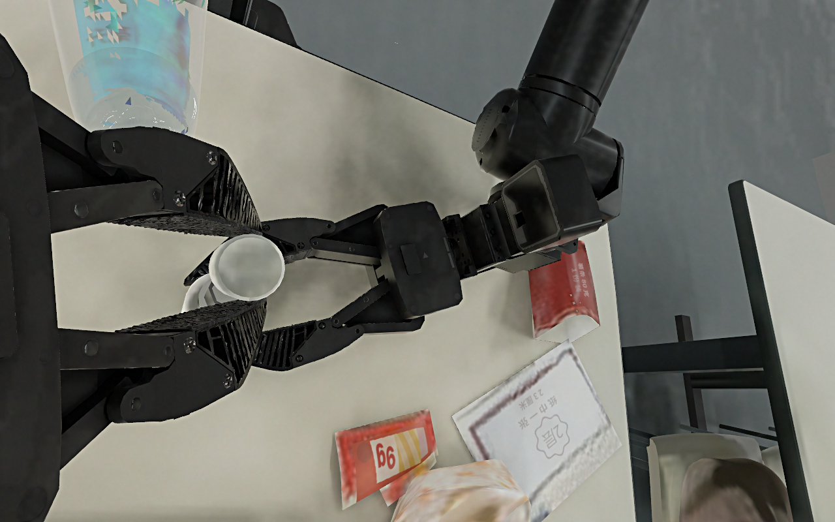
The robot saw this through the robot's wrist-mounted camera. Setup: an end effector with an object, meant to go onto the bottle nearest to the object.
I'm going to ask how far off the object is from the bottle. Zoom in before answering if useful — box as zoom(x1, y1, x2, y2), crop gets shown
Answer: zoom(190, 200, 310, 320)
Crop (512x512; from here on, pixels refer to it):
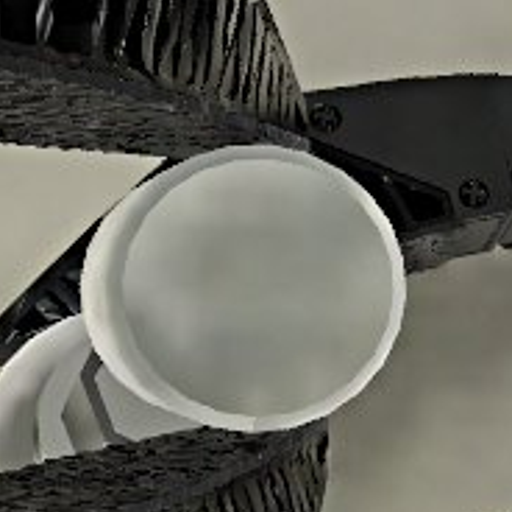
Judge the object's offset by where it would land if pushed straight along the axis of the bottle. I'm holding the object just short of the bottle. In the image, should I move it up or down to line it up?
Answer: down
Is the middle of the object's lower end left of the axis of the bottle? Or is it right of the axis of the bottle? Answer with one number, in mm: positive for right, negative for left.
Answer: -0.5
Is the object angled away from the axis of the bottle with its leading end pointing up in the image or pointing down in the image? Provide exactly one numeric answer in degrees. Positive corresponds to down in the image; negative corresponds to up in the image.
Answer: -14
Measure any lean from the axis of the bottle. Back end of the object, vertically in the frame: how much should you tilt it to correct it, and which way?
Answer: 14°, up
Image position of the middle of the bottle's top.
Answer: [180, 378]
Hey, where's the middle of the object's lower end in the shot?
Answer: [221, 290]
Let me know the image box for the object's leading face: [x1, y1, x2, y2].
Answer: [80, 162, 352, 419]
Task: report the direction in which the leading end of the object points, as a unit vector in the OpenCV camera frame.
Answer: [-0.50, 0.02, 0.87]
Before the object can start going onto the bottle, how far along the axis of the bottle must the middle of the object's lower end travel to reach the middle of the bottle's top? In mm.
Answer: Hard to tell from nearly end-on: roughly 11 to 36 mm. A side view would settle it.
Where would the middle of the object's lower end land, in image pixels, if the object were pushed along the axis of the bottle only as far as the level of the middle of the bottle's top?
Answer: [179, 354]
